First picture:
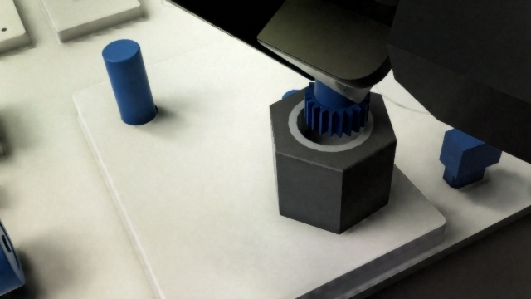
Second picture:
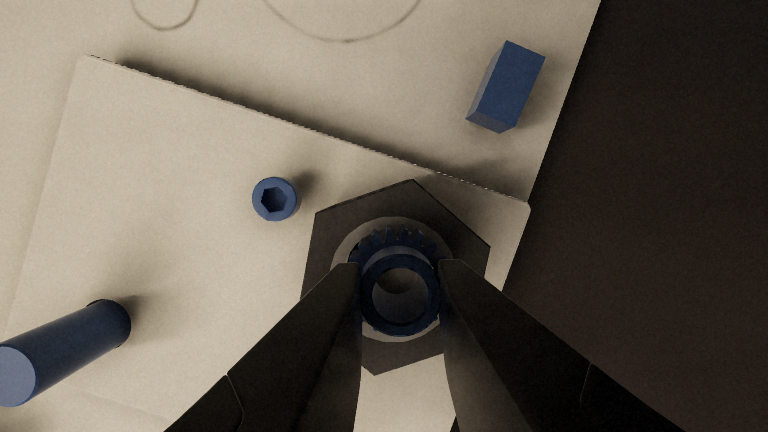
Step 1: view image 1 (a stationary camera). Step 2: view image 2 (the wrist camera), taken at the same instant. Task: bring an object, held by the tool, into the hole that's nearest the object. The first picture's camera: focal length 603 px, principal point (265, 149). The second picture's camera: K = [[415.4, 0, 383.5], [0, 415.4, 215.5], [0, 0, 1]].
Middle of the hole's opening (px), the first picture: (330, 121)
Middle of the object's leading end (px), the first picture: (336, 115)
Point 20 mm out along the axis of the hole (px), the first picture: (331, 77)
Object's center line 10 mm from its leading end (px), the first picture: (337, 94)
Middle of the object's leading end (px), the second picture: (396, 272)
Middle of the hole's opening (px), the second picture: (393, 280)
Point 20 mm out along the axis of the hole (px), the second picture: (394, 305)
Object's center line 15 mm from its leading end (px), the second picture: (399, 288)
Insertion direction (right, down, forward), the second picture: [0.01, -0.08, 1.00]
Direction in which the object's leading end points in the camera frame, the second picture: [-0.01, -0.08, 1.00]
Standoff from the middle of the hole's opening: 0.0016 m
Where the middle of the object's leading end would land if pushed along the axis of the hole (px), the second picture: (396, 270)
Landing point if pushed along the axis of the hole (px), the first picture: (336, 118)
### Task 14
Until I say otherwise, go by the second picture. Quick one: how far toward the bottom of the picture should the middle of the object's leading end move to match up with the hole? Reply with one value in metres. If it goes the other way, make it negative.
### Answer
0.0023
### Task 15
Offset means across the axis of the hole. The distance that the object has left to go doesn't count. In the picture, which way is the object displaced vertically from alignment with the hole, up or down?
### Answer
Up
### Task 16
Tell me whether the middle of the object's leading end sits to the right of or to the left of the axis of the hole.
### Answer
Right
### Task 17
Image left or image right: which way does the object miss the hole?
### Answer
Image right
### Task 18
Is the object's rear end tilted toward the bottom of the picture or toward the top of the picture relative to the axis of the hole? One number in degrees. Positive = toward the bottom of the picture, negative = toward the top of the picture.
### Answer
0
